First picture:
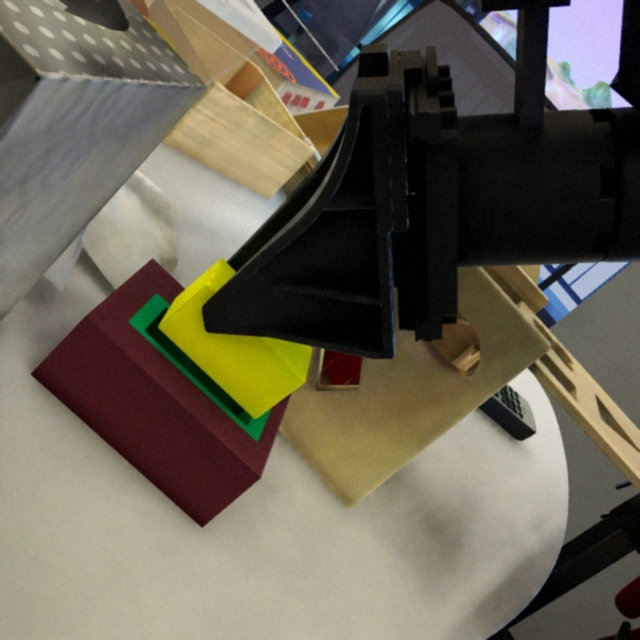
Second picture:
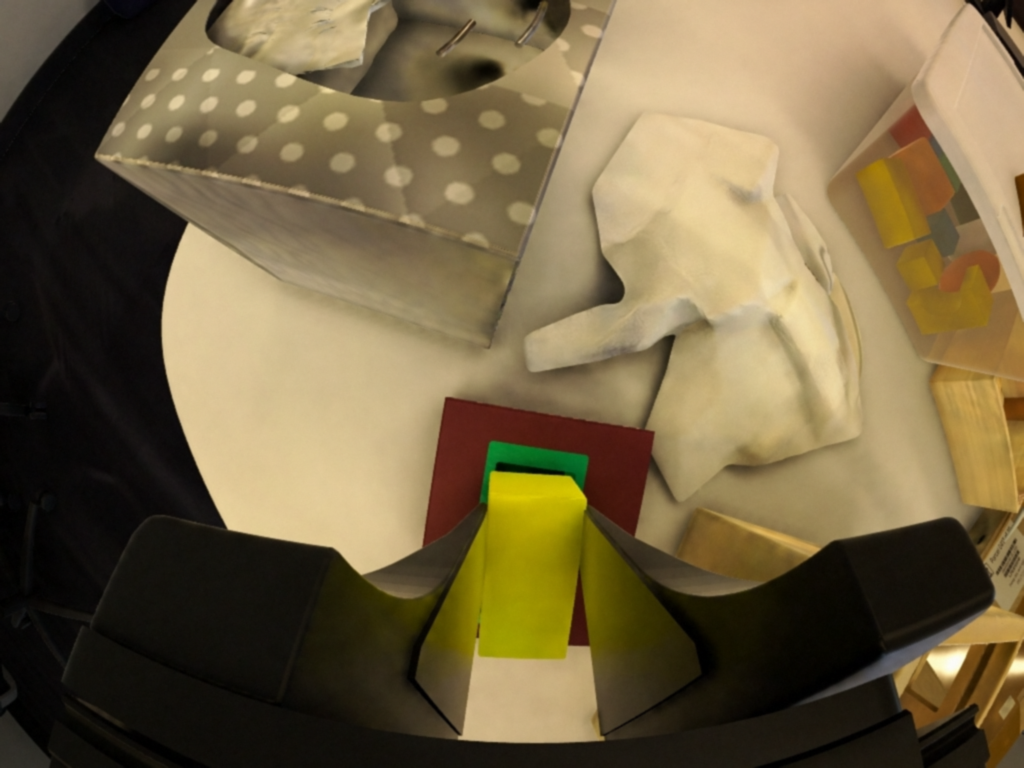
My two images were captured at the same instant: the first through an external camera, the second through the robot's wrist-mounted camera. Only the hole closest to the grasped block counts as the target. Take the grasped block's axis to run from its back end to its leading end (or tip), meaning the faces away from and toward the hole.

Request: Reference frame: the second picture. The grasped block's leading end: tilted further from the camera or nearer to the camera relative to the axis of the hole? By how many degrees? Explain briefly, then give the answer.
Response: If it were straight, the grasped block would be seen about 21° from end-on
It's seen about 23° from end-on
Its back end leans 23 - 21 = 2° further from the camera, so its leading end points nearer to the camera
=> 2° nearer
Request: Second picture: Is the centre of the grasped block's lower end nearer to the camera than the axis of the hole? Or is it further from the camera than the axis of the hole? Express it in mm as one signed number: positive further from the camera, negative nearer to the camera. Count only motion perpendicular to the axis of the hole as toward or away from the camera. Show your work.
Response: The second picture: leading end at [524, 548], hole at [523, 543]
The first picture: leading end at [214, 358], hole at [205, 365]
Let g be the gap along the axis, d the offset away from the second picture's camera, and s the offset to the right in the second picture
s ≈ -0.4 mm
In the second picture it looks 2.2 mm out along the axis: 0.34 g + 0.94 d = 2.2
In the first picture it looks 4.7 mm out along the axis: 0.89 g + 0.26 d + 0.37 s = 4.7
Solving: g = 5.3 mm, d = 0.4 mm
=> 0.4
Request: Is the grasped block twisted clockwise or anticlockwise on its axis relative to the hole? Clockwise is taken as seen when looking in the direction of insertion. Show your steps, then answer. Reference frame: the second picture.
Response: Across its leading end, its midline runs from [485, 546] to [563, 550]
Matched to the hole, that would run from [485, 542] to [562, 553]
So it's rolled about 5° anticlockwise
=> anticlockwise
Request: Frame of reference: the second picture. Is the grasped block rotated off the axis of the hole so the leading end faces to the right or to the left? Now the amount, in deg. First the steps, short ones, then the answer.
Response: Leading end at [524, 548]
30 mm back along its center line: [530, 584]
If it were straight, that would be at [536, 579]
The difference has a component of 7.3 px to the left
At about 3.23 px/mm, that's 7.3 / 3.23 = 2.3 mm
Its back end leans asin(2.3 / 30) = 4° that way, so its leading end points to the right
=> 4° right
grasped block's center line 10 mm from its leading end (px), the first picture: [229, 345]
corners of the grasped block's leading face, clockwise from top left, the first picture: [174, 298], [265, 386], [254, 420], [156, 327]
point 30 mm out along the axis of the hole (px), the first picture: [251, 322]
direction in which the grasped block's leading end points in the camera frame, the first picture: [-0.73, 0.57, 0.36]
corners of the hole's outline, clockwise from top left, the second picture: [496, 461], [576, 473], [547, 614], [472, 606]
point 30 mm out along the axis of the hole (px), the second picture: [534, 572]
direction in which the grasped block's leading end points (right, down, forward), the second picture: [-0.03, -0.02, 1.00]
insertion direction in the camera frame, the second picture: [-0.09, 0.03, 1.00]
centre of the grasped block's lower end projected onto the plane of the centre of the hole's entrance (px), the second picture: [522, 544]
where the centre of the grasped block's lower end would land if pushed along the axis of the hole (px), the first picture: [206, 366]
